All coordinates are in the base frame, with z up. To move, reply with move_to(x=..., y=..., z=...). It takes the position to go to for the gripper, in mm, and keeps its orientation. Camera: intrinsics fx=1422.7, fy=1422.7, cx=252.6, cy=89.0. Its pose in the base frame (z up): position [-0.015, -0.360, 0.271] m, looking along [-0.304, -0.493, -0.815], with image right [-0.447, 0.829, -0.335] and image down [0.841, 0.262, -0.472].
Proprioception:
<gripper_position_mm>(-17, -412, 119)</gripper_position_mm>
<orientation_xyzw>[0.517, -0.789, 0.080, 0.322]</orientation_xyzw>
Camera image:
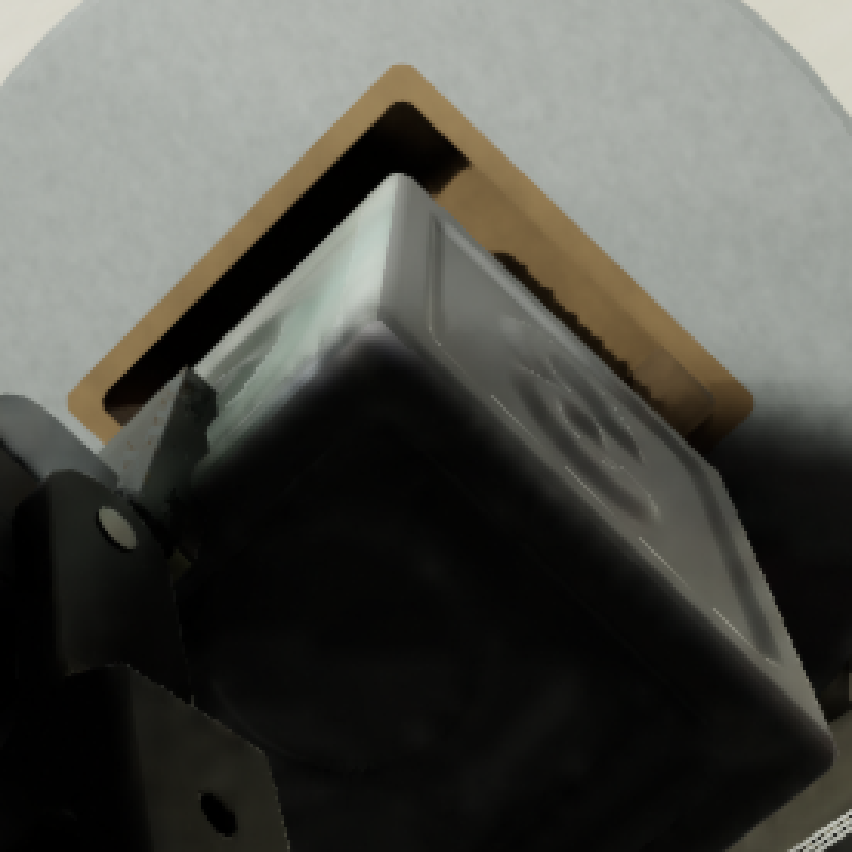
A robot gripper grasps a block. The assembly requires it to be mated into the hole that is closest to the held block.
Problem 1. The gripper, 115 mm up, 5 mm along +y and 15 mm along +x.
move_to(x=-2, y=-407, z=234)
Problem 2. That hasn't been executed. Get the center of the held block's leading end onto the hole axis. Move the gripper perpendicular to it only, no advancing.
move_to(x=-21, y=-413, z=122)
